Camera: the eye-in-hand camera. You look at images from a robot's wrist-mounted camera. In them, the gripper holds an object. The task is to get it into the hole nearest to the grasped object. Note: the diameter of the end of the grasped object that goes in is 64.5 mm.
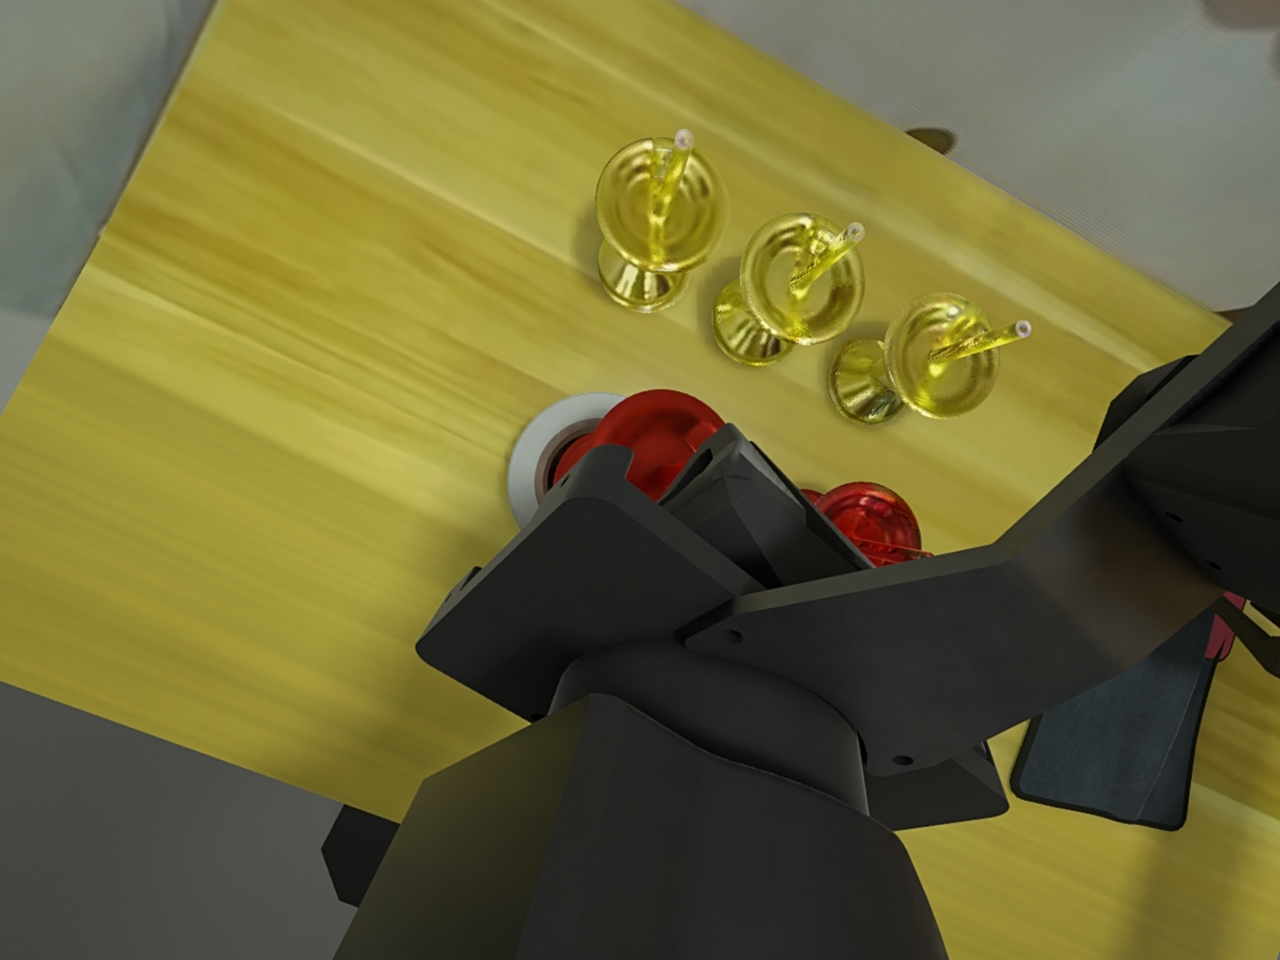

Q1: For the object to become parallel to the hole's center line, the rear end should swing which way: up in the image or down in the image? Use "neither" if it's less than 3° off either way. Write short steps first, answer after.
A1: Leading end at (610, 488)
50 mm back along its center line: (646, 480)
If it were straight, that would be at (617, 490)
The difference has a component of 9.3 px up in the image
At about 2.19 px/mm, that's 9.3 / 2.19 = 4.2 mm
Its rear end leans asin(4.2 / 50) = 5° that way, so its leading end points down in the image
Final answer: Down
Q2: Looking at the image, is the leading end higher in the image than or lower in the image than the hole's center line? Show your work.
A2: Leading end at (610, 488), hole at (600, 482)
Gap along the axis ≈ 12.3 mm
Pushed straight in, it lands at (609, 488)
Its miss has a component of 5.4 px down in the image
Scale that way ≈ 1.73 px/mm
Offset = 5.4 / 1.73 = 3.1 mm
Final answer: Lower
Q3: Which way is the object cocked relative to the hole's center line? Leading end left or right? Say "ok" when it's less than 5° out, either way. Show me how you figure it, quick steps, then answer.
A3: Leading end at (610, 488)
50 mm back along its center line: (646, 480)
If it were straight, that would be at (617, 490)
The difference has a component of 29.4 px right
At about 2.17 px/mm, that's 29.4 / 2.17 = 13.5 mm
Its rear end leans asin(13.5 / 50) = 16° that way, so its leading end points left
Final answer: Left
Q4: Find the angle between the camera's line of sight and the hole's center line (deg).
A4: 2°
